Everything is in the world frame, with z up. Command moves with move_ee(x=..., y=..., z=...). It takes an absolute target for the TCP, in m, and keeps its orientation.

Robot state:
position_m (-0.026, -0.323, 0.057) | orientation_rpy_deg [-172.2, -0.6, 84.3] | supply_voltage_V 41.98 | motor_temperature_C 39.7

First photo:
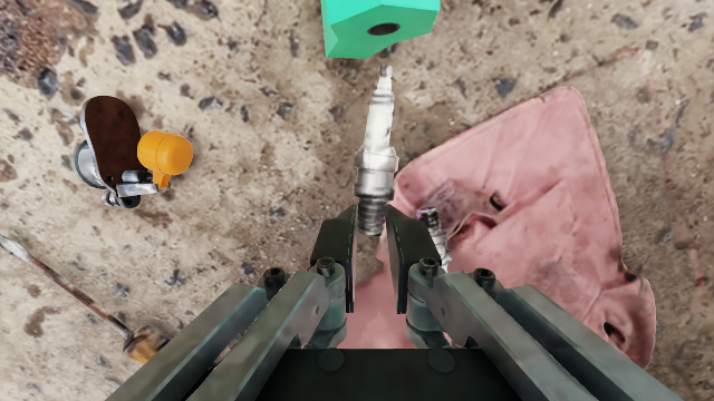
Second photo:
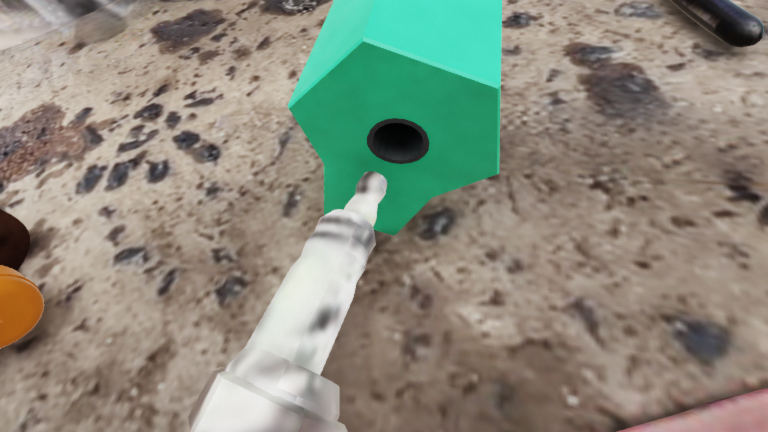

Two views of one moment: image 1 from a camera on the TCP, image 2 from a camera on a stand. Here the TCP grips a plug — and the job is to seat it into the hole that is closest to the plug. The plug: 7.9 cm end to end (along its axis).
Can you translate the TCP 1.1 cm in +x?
move_ee(x=-0.015, y=-0.323, z=0.057)
